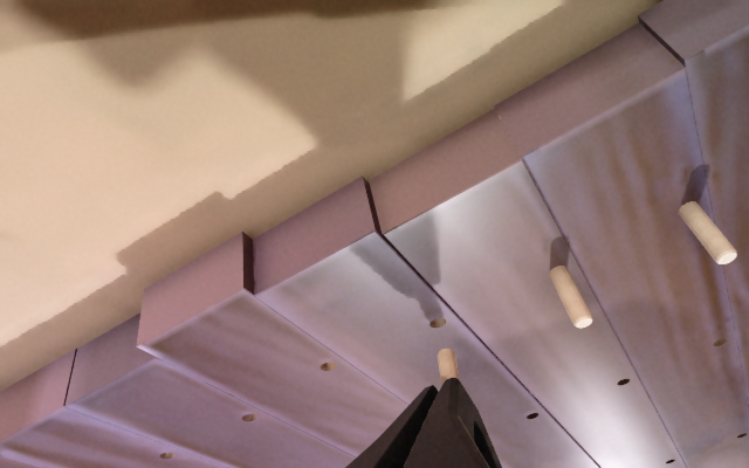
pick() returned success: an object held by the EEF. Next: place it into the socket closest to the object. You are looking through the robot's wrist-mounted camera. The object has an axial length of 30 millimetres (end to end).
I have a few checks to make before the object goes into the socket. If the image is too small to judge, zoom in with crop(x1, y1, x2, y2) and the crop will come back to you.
crop(390, 290, 510, 410)
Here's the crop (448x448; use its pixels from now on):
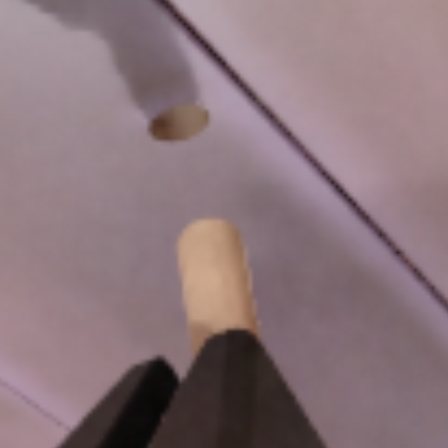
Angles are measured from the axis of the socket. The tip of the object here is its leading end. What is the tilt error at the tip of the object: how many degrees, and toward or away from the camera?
10° away from the camera
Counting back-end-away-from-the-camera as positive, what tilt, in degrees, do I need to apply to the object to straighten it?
10 degrees
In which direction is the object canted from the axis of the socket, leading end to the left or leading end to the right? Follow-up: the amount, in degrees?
6 deg right
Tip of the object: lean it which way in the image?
Left
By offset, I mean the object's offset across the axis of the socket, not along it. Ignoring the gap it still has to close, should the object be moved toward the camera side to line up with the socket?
Yes
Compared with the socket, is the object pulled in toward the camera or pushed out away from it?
Pushed out
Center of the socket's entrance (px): (179, 123)
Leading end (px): (208, 236)
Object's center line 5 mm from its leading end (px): (216, 283)
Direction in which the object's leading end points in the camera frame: [-0.03, -0.62, 0.79]
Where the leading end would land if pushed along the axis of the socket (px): (182, 146)
